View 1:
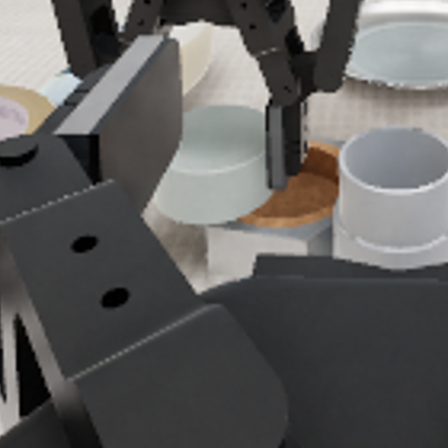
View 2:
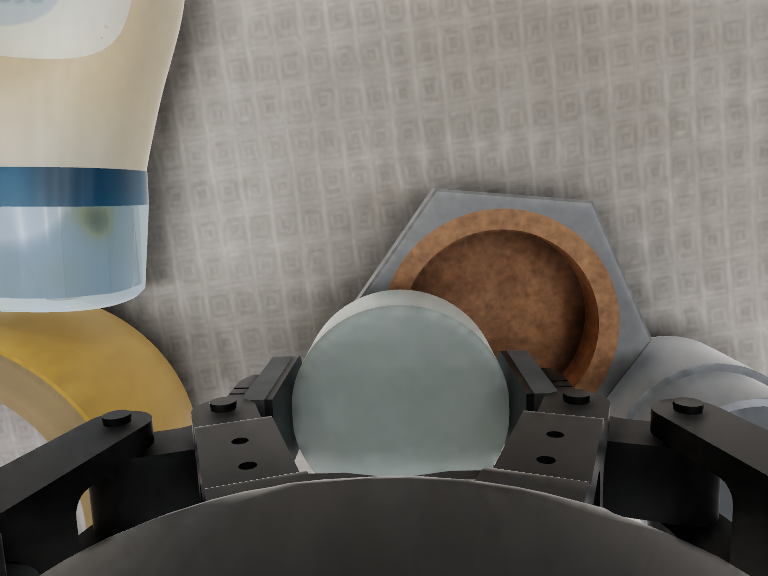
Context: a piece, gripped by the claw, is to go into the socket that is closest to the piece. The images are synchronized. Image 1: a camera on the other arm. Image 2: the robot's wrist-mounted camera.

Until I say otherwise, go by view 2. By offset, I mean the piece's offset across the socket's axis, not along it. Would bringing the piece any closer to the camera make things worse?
No
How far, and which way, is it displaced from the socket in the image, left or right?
29.8 mm left
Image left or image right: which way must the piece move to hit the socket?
Image right
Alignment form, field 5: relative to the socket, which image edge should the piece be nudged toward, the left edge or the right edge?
Right edge
